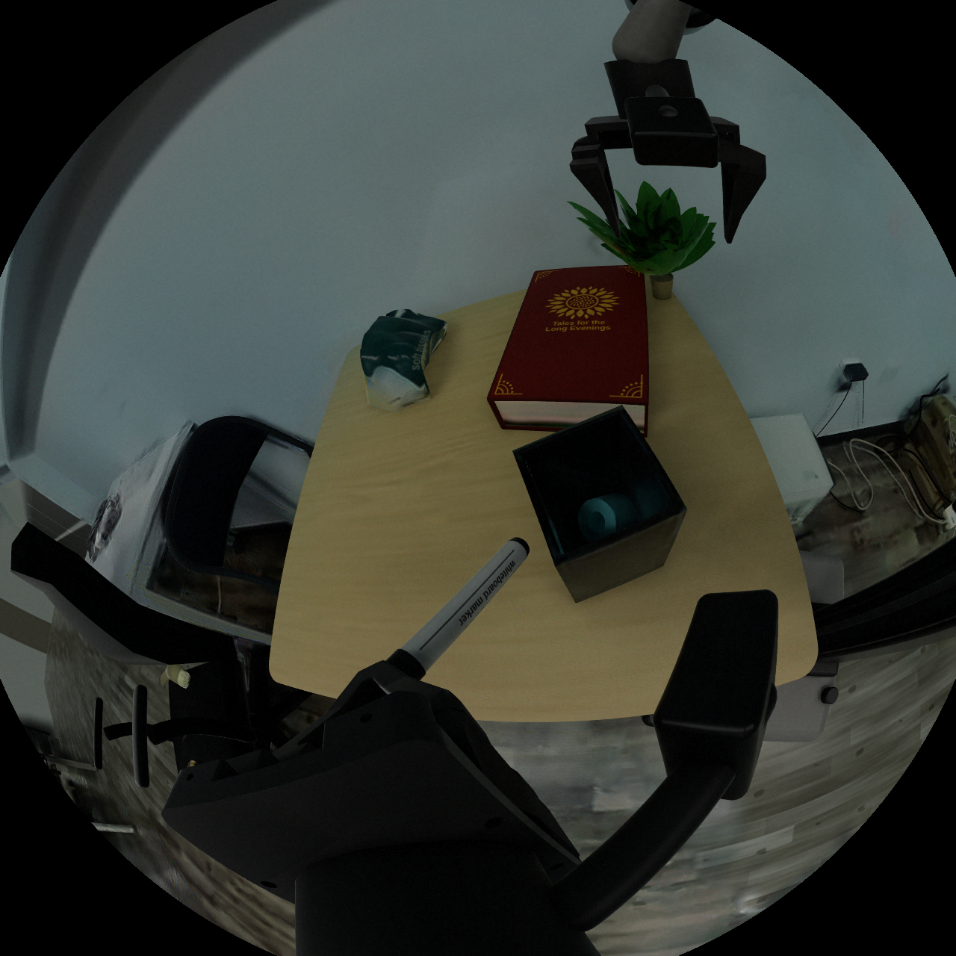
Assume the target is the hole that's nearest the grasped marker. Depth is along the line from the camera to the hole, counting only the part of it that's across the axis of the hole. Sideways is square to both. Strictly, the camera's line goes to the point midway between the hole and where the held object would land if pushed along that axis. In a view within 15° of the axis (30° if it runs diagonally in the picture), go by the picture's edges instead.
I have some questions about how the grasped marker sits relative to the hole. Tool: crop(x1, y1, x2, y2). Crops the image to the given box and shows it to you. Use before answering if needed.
crop(430, 440, 670, 680)
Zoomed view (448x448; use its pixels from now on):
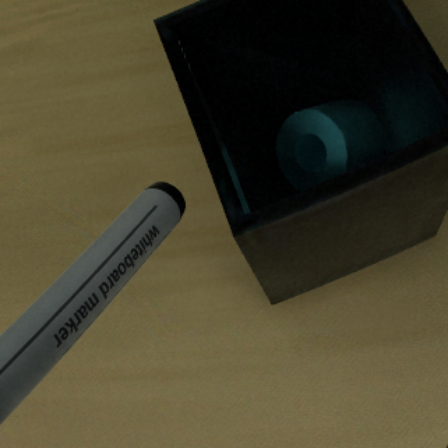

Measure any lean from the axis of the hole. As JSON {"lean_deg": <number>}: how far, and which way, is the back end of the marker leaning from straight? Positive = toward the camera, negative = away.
{"lean_deg": 8}

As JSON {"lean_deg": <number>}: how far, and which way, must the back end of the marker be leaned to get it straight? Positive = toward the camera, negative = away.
{"lean_deg": -8}

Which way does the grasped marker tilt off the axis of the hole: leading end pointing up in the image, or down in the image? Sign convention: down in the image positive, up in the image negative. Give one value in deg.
-22

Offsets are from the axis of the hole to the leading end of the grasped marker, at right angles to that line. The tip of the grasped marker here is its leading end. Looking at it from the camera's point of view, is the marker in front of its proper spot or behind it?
front

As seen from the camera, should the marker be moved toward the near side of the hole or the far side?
far
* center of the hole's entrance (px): (310, 152)
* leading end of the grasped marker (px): (167, 198)
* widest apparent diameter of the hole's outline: 39 px
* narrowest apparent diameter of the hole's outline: 32 px
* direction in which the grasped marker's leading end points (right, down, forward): [0.55, -0.39, 0.74]
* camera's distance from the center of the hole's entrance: 29.8 cm
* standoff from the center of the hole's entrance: 91 mm
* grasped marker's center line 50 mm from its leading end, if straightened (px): (46, 235)
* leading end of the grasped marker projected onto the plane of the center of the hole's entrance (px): (314, 148)
